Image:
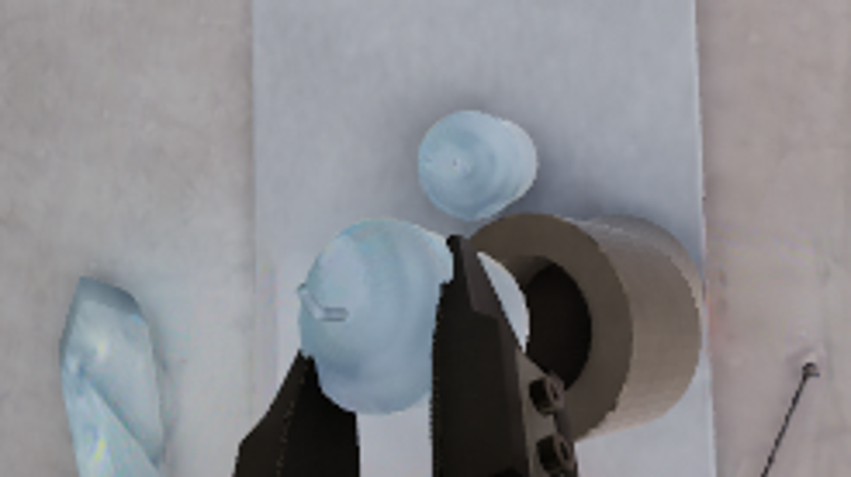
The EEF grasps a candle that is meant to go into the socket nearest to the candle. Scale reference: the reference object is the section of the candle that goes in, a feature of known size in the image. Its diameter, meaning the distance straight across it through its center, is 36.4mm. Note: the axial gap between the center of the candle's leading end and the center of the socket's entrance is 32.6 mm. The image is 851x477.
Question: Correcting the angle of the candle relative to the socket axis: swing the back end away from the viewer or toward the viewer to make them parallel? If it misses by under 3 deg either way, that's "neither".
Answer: away
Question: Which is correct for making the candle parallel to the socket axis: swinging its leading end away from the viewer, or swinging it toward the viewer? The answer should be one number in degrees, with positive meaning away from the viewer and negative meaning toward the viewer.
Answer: -7
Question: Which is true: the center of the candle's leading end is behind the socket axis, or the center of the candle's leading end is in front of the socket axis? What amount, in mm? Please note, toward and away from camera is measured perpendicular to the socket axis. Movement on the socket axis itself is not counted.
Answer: 2.7 mm in front
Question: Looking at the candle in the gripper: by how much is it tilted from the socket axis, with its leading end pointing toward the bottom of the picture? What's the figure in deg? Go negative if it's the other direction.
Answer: +3
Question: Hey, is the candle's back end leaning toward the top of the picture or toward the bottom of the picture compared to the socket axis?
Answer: up
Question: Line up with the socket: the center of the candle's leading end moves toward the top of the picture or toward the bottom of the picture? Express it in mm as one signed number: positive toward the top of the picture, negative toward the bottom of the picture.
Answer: -1.0
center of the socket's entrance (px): (526, 326)
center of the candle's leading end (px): (465, 322)
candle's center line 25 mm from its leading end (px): (411, 316)
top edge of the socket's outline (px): (521, 253)
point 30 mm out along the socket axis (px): (463, 327)
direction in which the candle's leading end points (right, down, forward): [0.54, 0.29, 0.79]
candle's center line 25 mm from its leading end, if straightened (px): (400, 323)
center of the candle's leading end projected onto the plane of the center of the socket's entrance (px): (534, 322)
